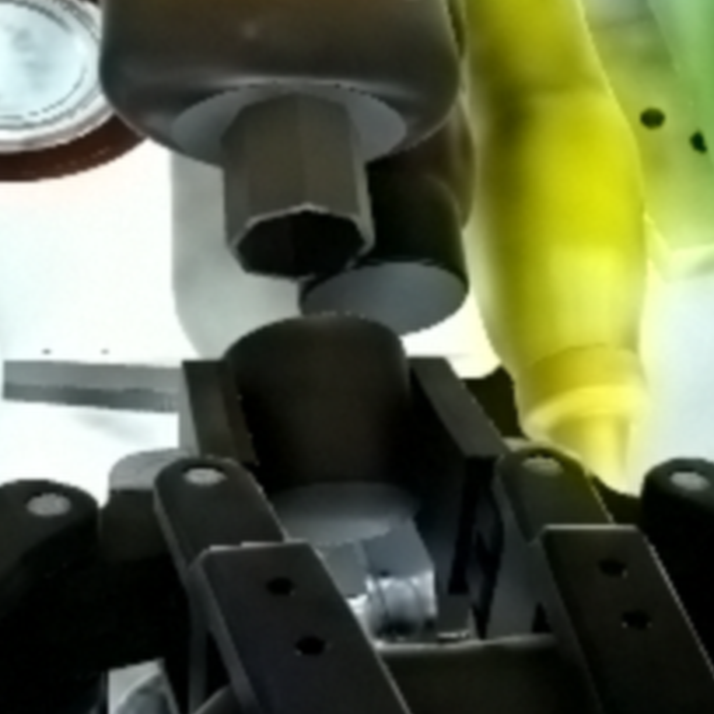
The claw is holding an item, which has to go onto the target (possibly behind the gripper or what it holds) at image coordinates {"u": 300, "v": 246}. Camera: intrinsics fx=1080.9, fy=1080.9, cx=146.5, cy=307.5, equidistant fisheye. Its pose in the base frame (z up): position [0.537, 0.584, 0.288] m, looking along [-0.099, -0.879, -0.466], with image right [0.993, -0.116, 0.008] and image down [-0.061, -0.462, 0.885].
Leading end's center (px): (311, 361)
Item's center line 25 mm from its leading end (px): (325, 508)
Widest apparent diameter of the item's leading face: 188 px
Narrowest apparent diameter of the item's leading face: 89 px
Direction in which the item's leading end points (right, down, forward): [-0.02, -0.85, 0.52]
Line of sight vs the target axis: 59°

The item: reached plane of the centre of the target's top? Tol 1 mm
No
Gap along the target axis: 21.4 mm
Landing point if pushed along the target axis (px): (301, 246)
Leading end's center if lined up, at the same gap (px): (310, 361)

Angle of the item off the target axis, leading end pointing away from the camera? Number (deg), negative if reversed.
3

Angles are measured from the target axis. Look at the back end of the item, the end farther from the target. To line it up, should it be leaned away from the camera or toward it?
Away

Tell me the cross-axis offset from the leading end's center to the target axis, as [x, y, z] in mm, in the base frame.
[-0.1, 0.0, 0.0]

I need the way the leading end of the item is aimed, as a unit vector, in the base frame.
[-0.02, -0.06, -1.00]

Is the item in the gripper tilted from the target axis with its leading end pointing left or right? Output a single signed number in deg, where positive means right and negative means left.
-1

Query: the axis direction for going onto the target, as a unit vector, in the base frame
[0.00, 0.00, -1.00]
